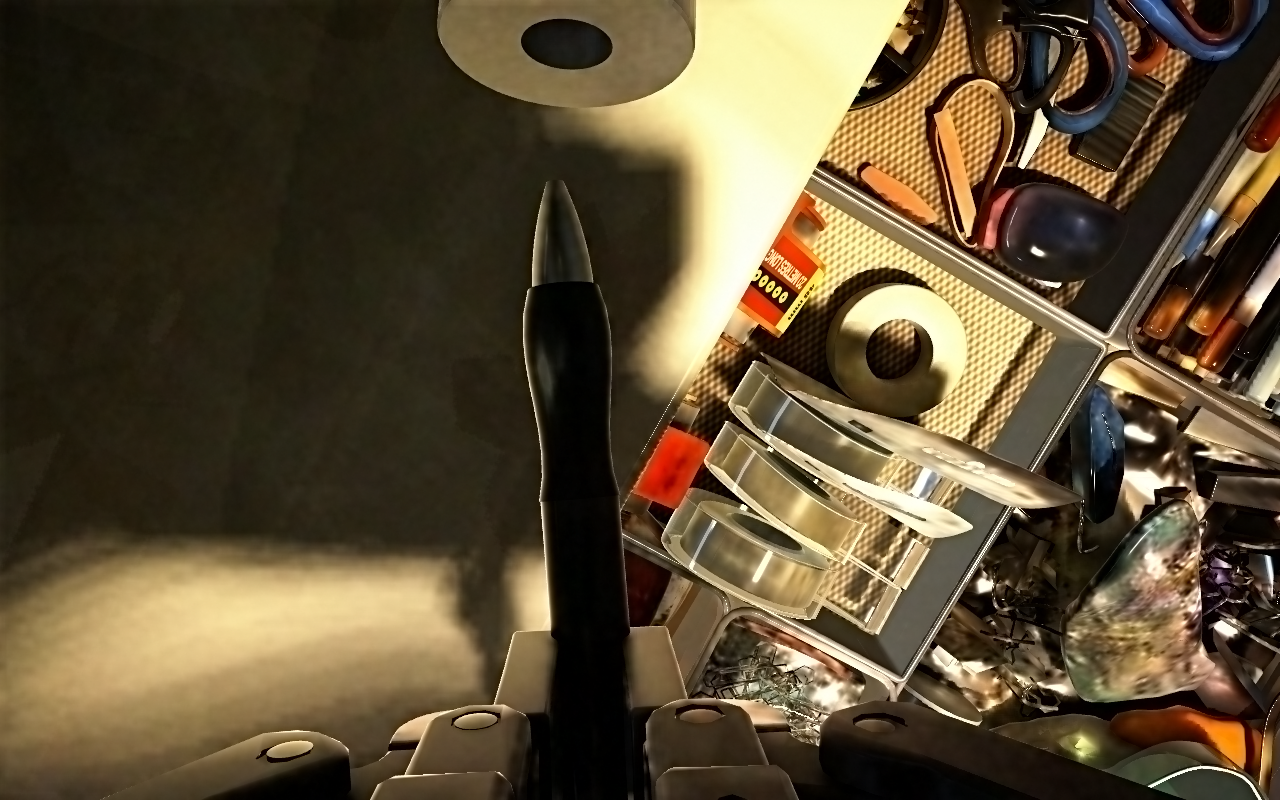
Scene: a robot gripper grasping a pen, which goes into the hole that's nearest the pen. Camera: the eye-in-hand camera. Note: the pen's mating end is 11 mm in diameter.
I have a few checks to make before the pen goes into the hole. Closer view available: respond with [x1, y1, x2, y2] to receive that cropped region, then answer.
[260, 20, 760, 520]
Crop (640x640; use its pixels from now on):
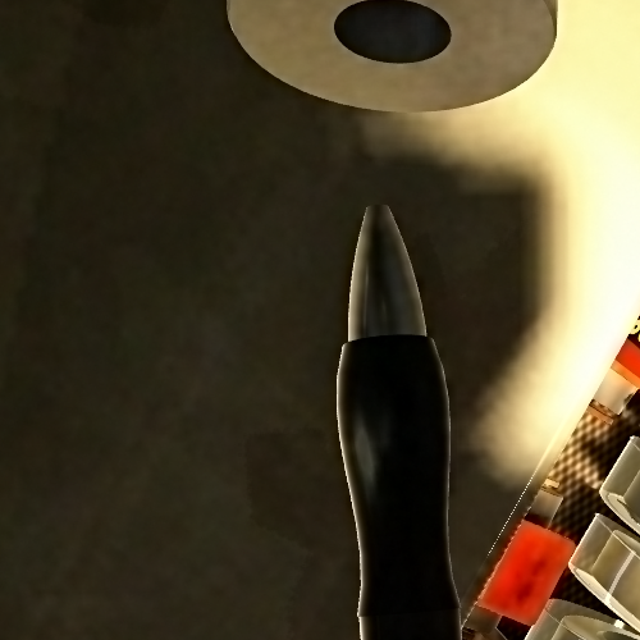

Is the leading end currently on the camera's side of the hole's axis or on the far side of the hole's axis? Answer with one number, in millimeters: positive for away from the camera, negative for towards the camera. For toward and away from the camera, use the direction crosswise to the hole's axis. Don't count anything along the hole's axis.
6

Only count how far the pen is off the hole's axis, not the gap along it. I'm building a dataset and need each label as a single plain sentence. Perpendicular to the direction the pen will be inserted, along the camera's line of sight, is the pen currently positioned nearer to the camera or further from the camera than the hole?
It is positioned further from the camera.

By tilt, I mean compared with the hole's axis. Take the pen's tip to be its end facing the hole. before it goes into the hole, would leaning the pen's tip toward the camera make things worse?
yes

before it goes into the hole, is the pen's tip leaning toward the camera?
yes
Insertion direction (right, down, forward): [0.03, -0.97, 0.23]
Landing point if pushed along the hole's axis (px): [385, 59]
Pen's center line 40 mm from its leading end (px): [402, 542]

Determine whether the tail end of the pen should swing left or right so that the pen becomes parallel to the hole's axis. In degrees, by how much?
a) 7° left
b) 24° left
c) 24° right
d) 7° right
a

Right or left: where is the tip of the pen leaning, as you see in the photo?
left
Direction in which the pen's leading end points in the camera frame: [-0.08, -0.99, 0.07]
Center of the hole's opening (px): [392, 32]

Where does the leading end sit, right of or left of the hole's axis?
Left

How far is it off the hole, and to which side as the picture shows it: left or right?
1 mm to the left
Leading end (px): [377, 204]
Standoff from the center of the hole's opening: 19 mm
